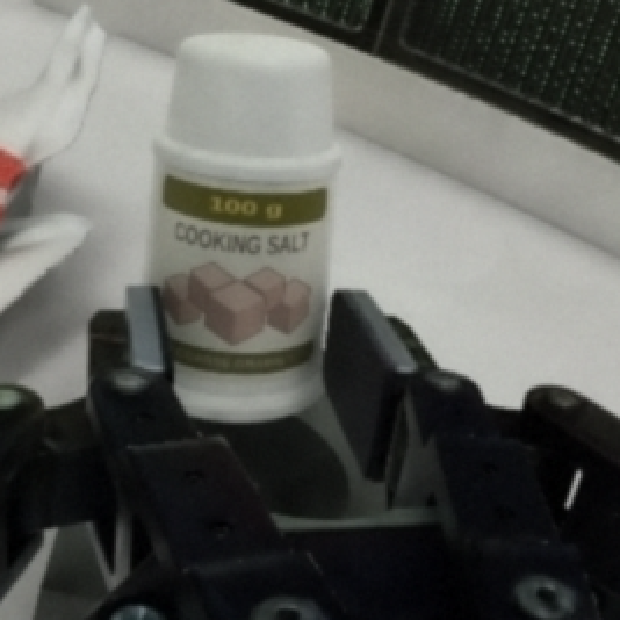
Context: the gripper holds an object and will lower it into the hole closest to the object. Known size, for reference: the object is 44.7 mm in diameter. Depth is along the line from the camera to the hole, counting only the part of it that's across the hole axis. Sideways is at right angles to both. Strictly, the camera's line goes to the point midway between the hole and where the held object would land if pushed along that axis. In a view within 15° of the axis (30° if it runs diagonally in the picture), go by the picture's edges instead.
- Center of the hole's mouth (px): (247,467)
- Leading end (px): (225,368)
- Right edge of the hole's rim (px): (349,504)
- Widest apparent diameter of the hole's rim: 218 px
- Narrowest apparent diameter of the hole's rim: 148 px
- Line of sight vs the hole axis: 48°
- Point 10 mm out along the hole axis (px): (260,435)
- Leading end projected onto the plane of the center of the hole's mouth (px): (204,429)
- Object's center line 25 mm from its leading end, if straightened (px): (258,274)

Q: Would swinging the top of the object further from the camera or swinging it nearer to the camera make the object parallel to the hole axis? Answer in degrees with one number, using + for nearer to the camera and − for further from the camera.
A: +7

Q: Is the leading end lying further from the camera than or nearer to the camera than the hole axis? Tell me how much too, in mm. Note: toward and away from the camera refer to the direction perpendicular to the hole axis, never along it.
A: Further, 7 mm

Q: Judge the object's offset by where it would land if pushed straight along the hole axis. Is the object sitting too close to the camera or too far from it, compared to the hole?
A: Too far

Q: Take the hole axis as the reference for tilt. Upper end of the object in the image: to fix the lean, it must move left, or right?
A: right

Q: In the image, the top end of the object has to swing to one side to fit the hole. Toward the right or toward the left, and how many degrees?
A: Toward the right, 12°
